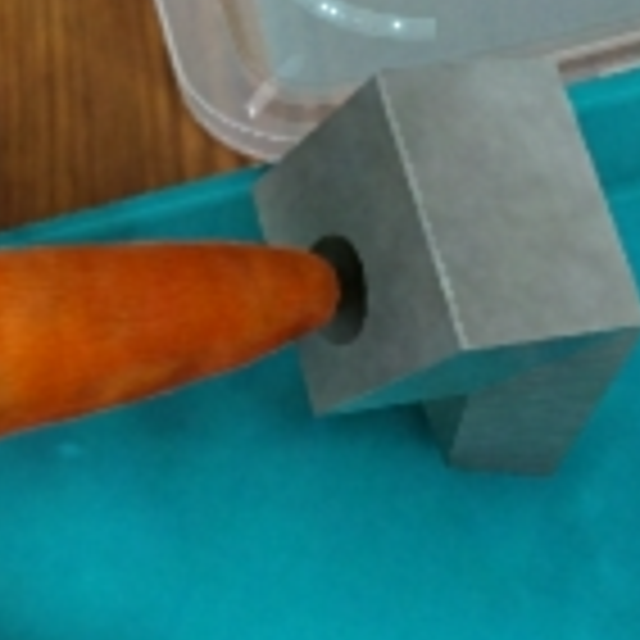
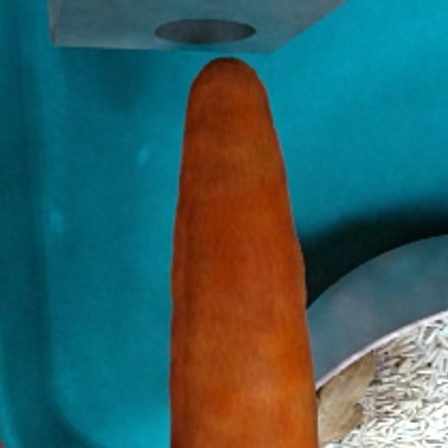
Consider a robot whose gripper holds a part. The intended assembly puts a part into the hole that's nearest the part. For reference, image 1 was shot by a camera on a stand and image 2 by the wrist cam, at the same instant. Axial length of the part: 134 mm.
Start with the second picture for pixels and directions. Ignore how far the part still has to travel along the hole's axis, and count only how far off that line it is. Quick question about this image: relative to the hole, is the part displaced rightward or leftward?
It's displaced rightward.
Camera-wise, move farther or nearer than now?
Farther
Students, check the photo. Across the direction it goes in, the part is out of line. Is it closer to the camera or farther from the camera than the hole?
Closer
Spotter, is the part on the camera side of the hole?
Yes
